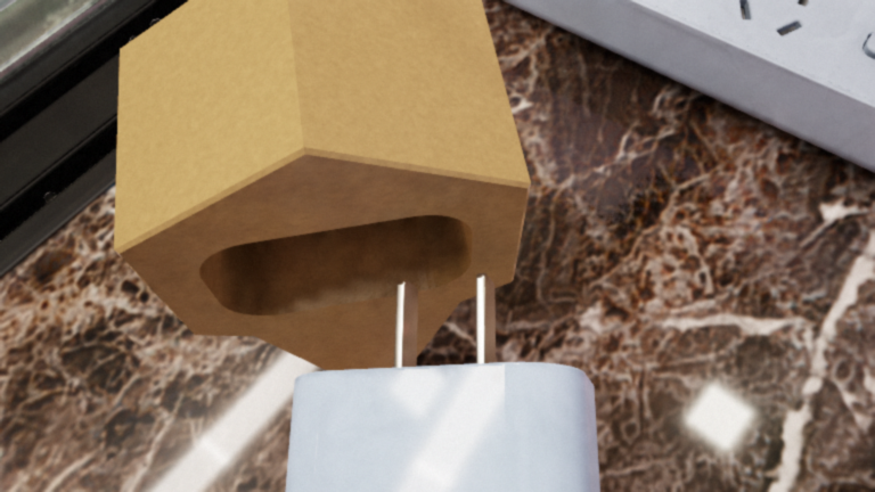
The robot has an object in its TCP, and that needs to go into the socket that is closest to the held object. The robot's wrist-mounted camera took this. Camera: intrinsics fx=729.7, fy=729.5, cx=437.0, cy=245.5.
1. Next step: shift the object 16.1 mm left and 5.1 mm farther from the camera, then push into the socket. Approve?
No. Tilt the object's rear end 11° right and 6° closer to the camera, pivoting on its leading end. Turn it 17° clockwise, as seen from its rear end. Then make that move, and push it straight in.

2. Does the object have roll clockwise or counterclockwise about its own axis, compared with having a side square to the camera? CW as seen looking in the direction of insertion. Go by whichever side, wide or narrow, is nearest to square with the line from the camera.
counterclockwise

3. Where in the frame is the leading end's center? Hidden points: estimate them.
[446, 280]

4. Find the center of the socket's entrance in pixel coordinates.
[342, 270]

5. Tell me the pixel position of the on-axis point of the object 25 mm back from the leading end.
[444, 445]

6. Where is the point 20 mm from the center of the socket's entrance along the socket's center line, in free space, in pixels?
[357, 386]

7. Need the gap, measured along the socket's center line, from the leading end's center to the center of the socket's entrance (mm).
7.1 mm

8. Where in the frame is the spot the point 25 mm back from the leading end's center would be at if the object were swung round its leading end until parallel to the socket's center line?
[477, 440]

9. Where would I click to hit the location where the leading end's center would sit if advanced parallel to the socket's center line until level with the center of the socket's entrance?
[438, 240]
